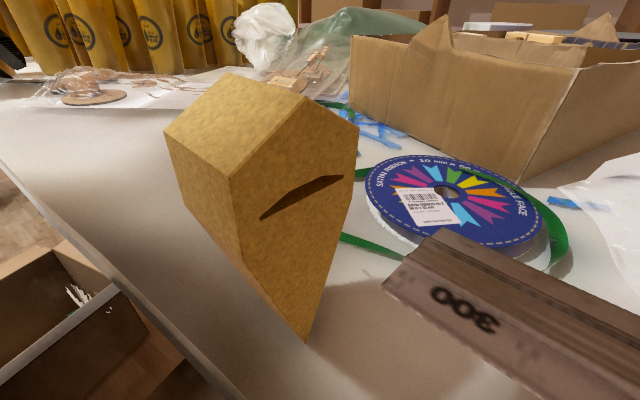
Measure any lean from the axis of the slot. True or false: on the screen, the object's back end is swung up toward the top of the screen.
True
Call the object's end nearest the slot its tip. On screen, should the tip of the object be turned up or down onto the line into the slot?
up
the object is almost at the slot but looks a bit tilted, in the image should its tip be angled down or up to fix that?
its tip should be angled up.
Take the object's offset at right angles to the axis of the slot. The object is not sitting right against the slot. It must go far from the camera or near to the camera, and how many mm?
Near to the camera, by 12.5 mm.
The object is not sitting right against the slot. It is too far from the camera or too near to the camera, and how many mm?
Too far from the camera, by 12.5 mm.
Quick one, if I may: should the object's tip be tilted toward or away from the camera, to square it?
Toward
